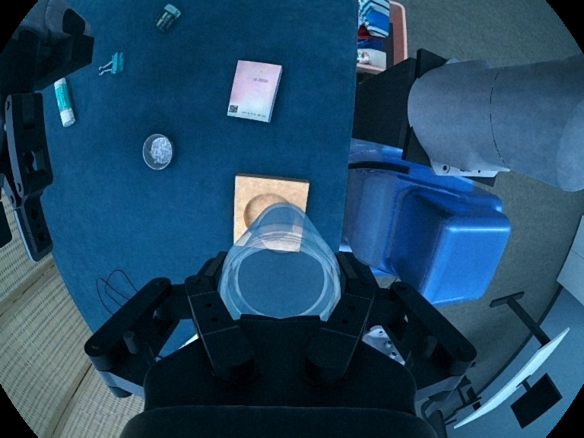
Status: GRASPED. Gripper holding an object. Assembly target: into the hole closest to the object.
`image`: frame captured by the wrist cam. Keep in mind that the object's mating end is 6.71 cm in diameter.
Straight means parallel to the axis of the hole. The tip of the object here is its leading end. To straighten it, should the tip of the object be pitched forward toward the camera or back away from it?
The tip should be pitched forward toward the camera.
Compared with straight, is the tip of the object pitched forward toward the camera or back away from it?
The tip is pitched back away from the camera.
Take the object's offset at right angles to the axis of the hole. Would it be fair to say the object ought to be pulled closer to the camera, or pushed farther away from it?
pulled
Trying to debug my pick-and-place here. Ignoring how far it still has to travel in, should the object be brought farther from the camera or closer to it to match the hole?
Closer
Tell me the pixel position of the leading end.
(283,227)
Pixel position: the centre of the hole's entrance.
(269,217)
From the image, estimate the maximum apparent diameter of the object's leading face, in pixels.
52
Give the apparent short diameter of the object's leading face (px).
51
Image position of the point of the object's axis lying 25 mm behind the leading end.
(283,231)
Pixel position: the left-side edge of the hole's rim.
(243,214)
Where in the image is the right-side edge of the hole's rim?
(294,221)
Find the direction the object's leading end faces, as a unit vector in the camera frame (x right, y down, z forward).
[-0.03, -0.15, 0.99]
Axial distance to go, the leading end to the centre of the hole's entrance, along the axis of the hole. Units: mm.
Can't tell exactly from this far: roughly 9 to 41 mm. A closer look would settle it.
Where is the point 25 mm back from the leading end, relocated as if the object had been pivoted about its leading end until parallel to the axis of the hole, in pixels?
(282,236)
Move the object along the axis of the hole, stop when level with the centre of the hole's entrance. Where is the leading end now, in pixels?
(283,222)
